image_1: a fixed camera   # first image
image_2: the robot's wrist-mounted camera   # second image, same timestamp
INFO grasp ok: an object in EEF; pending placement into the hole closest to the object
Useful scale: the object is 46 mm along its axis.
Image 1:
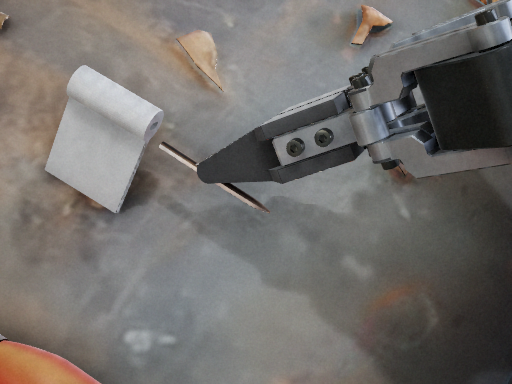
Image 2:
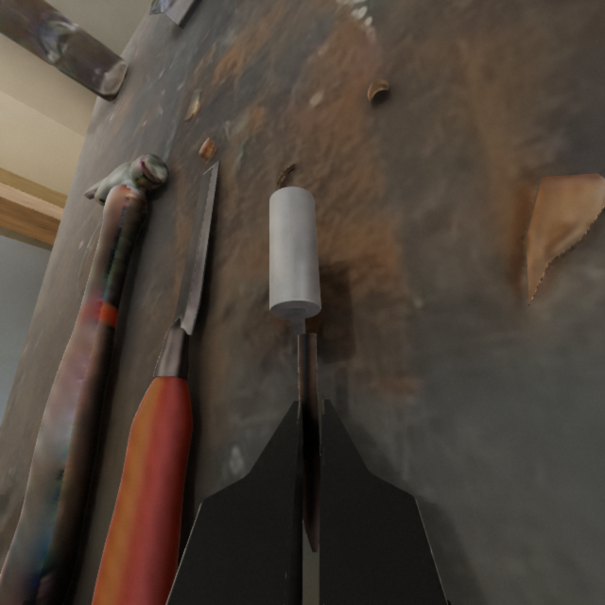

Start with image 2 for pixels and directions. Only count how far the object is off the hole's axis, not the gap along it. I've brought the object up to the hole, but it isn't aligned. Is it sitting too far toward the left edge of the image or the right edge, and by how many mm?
The right edge, 2.6 mm
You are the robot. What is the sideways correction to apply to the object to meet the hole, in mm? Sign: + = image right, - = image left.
-2.6 mm
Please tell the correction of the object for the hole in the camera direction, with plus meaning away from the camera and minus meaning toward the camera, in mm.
-5.5 mm
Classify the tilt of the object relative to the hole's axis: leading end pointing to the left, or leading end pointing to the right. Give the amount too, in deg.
0 deg
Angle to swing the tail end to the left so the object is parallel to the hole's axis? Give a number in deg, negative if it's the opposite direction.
0
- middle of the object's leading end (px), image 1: (161, 143)
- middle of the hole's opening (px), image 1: (153, 126)
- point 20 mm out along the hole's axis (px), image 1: (201, 154)
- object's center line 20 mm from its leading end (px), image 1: (208, 173)
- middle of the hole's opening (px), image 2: (295, 310)
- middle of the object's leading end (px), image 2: (306, 334)
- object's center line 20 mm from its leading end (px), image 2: (310, 417)
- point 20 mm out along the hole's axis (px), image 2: (298, 395)
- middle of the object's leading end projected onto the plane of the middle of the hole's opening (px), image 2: (306, 318)
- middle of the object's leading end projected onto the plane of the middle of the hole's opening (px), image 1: (151, 137)
